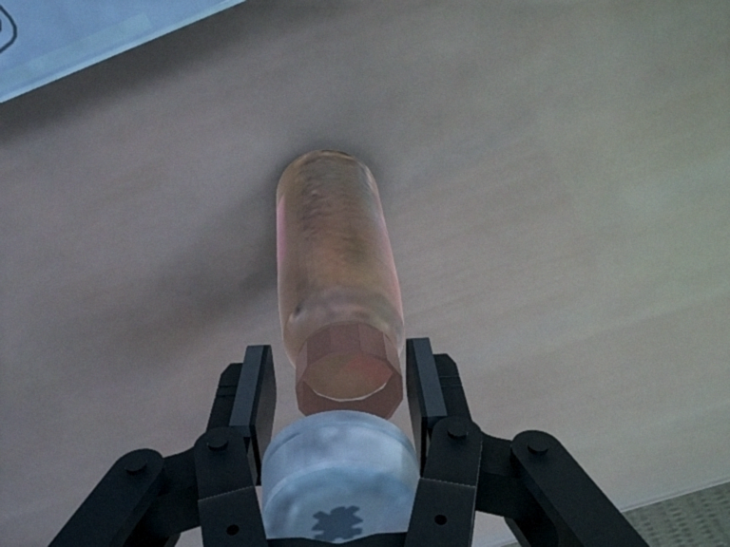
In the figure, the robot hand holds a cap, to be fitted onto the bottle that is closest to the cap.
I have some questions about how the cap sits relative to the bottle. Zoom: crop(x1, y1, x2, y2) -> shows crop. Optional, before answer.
crop(70, 157, 460, 547)
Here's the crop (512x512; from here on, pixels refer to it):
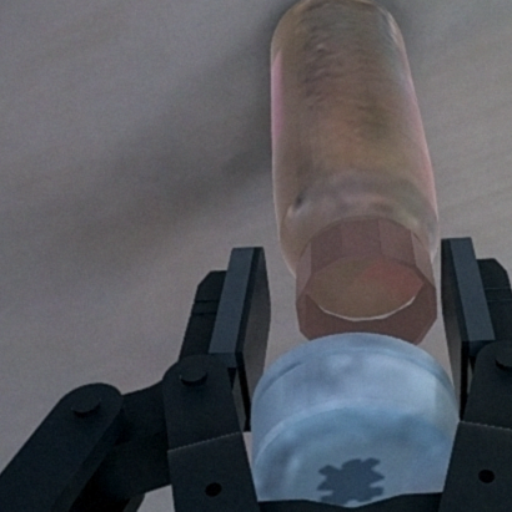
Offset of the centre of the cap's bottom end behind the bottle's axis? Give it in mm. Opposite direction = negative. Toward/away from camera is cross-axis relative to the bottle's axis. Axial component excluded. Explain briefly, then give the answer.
Leading end at (354, 408), bottle at (367, 310)
Gap along the axis ≈ 37.3 mm
Pushed straight on, it lands at (349, 288)
Its miss has a component of 23.5 px toward the viewer
Scale that way ≈ 3.2 px/mm
Offset = 23.5 / 3.2 = 7.3 mm
Answer: -7.3
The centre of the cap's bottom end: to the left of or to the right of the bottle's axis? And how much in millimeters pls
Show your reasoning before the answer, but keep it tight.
Leading end at (354, 408), bottle at (367, 310)
Gap along the axis ≈ 37.3 mm
Pushed straight on, it lands at (349, 288)
Its miss has a component of 16.3 px to the left
Scale that way ≈ 4.15 px/mm
Offset = 16.3 / 4.15 = 3.9 mm
Answer: 3.9 mm left
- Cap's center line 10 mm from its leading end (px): (355, 448)
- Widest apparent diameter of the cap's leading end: 204 px
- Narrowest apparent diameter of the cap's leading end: 143 px
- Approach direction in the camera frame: [-0.06, -0.51, 0.86]
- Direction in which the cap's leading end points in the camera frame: [-0.06, -0.51, 0.86]
